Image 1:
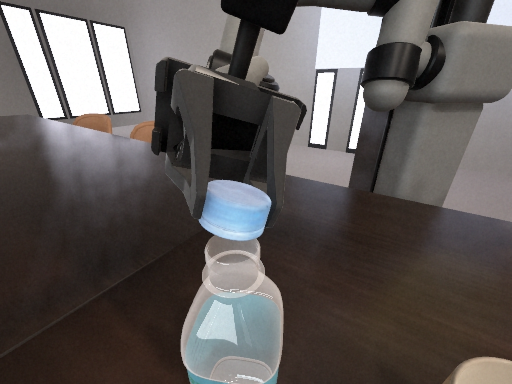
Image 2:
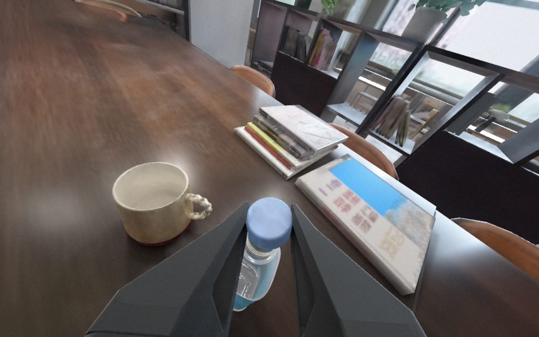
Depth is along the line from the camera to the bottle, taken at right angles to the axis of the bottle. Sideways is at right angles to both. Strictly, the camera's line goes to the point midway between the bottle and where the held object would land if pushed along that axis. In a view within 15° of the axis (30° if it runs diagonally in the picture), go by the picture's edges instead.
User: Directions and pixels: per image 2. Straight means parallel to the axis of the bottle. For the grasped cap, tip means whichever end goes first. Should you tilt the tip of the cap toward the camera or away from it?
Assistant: toward

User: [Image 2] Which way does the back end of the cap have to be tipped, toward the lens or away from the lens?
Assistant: Away from the lens

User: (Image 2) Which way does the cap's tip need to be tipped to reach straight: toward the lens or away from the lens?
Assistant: Toward the lens, by 9°.

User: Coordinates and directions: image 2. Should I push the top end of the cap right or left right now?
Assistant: Right

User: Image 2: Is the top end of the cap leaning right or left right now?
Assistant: Left

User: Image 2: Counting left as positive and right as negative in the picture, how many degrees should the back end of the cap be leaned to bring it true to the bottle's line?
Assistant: -13°
